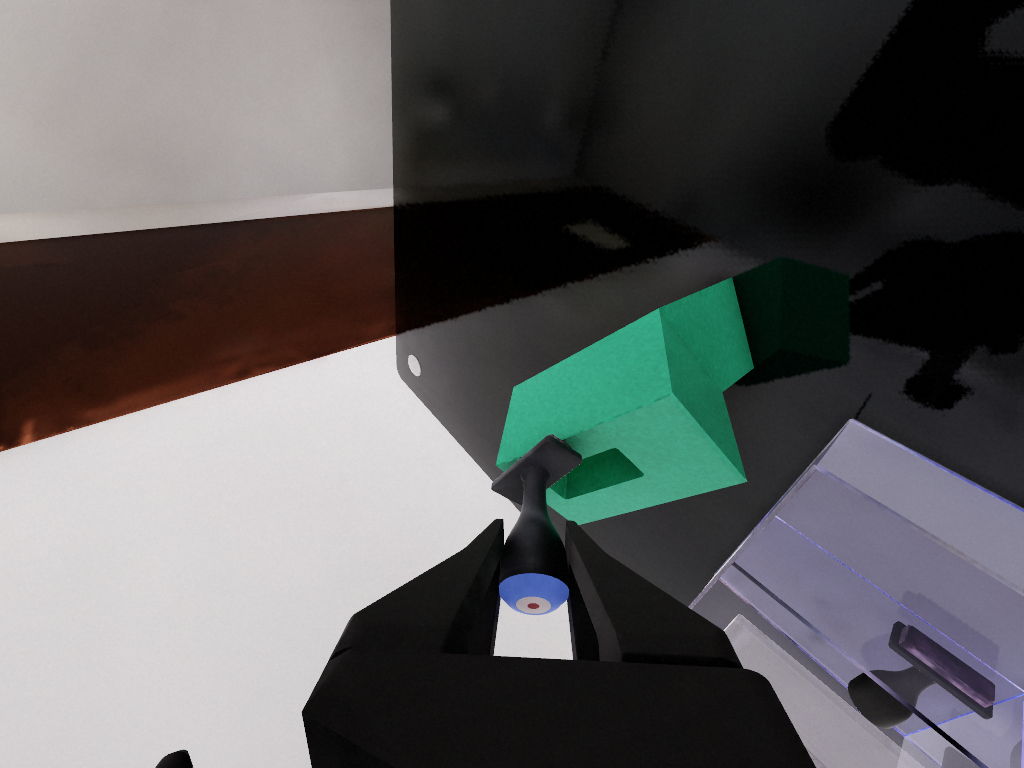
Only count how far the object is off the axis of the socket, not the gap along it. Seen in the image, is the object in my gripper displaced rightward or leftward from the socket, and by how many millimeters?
Leftward, 23.4 mm
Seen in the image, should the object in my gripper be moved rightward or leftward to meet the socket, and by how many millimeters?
Rightward, 23.4 mm
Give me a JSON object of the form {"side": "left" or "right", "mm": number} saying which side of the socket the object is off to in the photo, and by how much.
{"side": "left", "mm": 23.4}
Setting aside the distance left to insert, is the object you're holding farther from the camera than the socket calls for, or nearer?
Nearer
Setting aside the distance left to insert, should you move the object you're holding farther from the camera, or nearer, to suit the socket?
Farther
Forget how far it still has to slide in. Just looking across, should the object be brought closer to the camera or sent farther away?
farther away
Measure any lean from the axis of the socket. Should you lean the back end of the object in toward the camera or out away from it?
away
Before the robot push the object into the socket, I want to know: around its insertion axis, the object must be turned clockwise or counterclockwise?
Clockwise
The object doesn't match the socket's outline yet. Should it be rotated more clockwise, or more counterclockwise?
It should be rotated more clockwise.
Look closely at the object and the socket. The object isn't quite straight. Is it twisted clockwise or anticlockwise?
anticlockwise
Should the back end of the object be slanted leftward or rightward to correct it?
It should be slanted leftward.
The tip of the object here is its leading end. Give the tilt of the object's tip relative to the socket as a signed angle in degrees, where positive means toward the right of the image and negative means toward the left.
-6°
